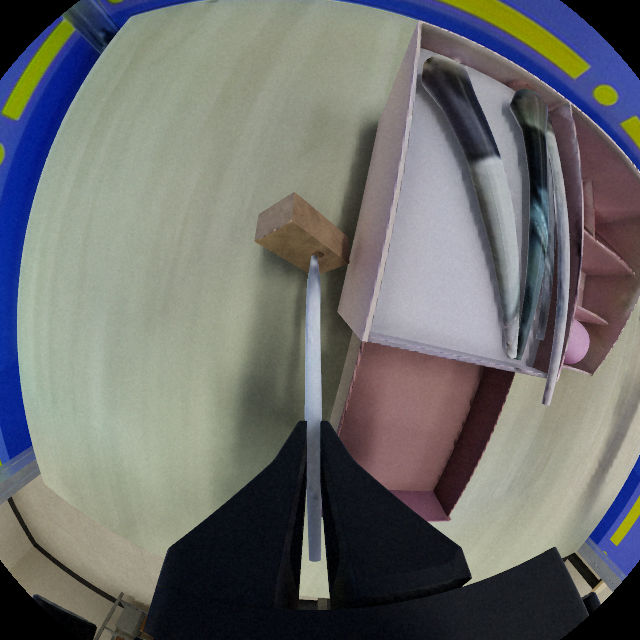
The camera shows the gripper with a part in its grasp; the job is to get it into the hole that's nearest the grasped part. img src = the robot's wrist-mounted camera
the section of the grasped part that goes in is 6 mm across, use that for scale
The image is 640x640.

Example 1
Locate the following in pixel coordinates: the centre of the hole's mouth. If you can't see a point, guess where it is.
(318, 254)

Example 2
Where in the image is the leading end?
(314, 257)

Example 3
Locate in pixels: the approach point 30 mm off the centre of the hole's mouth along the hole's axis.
(317, 304)

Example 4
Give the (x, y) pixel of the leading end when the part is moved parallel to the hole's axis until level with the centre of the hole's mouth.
(314, 246)

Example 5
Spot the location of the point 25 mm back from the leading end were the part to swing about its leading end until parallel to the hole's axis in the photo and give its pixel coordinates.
(313, 301)

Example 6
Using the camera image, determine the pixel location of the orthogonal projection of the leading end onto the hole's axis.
(317, 264)

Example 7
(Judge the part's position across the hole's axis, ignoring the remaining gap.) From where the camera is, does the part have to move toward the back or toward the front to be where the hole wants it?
back

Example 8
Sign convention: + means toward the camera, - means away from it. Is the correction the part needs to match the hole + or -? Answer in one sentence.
The correction is -.

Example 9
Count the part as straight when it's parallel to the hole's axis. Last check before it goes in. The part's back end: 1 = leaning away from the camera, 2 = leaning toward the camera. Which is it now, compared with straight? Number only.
2

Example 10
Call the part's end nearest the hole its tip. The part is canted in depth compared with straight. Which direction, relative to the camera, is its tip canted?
Away from the camera
